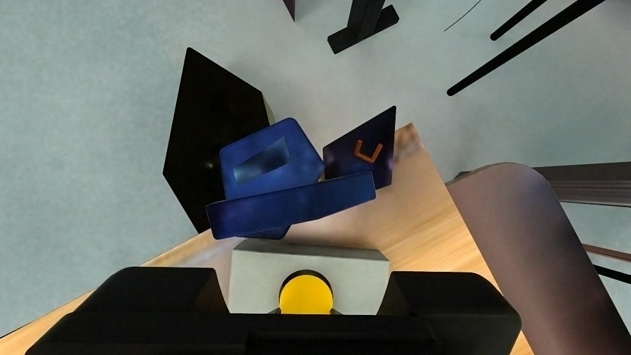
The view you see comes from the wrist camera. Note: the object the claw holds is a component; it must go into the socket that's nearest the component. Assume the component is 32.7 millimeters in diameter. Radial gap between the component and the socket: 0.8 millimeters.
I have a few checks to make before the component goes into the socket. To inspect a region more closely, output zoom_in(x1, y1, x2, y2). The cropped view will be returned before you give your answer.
zoom_in(220, 210, 350, 340)
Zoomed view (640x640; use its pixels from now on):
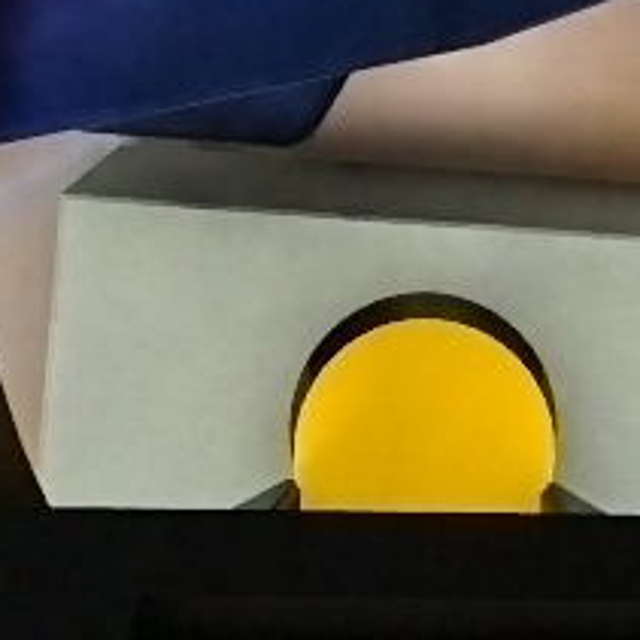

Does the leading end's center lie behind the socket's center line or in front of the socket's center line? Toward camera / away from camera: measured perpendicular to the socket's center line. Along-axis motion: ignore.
Behind

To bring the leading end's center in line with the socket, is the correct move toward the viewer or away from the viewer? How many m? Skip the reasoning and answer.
Toward, 0.002 m

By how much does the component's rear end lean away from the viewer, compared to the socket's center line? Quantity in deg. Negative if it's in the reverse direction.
1

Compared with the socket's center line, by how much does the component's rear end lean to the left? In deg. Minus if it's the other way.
0
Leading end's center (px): (424, 445)
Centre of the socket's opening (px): (423, 426)
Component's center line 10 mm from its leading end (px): (422, 487)
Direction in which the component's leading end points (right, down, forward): [-0.01, 0.00, 1.00]
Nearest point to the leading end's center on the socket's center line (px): (423, 432)
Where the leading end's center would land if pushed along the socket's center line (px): (425, 439)
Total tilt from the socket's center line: 1 degree
